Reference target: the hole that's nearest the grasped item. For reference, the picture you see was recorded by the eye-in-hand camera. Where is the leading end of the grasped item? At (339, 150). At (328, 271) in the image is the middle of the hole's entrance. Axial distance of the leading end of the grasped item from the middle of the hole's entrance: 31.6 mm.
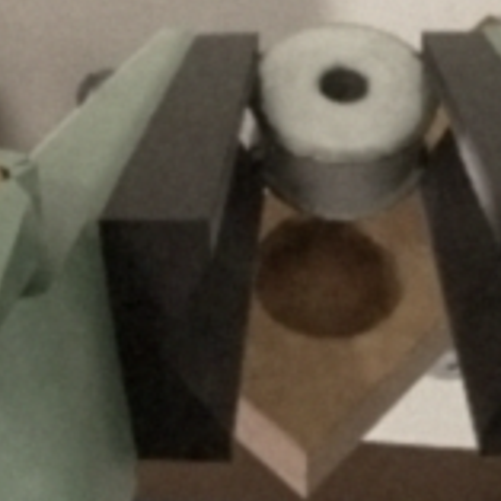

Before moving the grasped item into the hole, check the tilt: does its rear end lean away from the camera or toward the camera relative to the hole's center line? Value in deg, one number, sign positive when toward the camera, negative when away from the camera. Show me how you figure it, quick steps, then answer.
If it were straight, the grasped item would be seen about 41° from end-on
It's seen about 40° from end-on
Its rear end leans 41 - 40 = 1° toward the camera, so its leading end points away from the camera
Final answer: 1
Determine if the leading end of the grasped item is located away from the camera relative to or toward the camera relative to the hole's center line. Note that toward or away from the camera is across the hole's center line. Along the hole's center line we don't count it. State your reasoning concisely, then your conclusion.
Leading end at (339, 150), hole at (328, 271)
Gap along the axis ≈ 31.6 mm
Pushed straight in, it lands at (330, 286)
Its miss has a component of 15.7 px toward the camera
Scale that way ≈ 5.48 px/mm
Offset = 15.7 / 5.48 = 2.9 mm
Final answer: Toward
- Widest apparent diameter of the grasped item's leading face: 178 px
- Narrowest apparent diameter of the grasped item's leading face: 137 px
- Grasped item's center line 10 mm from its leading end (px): (342, 94)
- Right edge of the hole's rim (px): (406, 275)
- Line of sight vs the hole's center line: 33°
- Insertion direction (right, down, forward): [-0.03, 0.63, 0.78]
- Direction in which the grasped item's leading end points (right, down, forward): [-0.03, 0.61, 0.79]
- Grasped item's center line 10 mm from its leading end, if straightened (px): (342, 92)
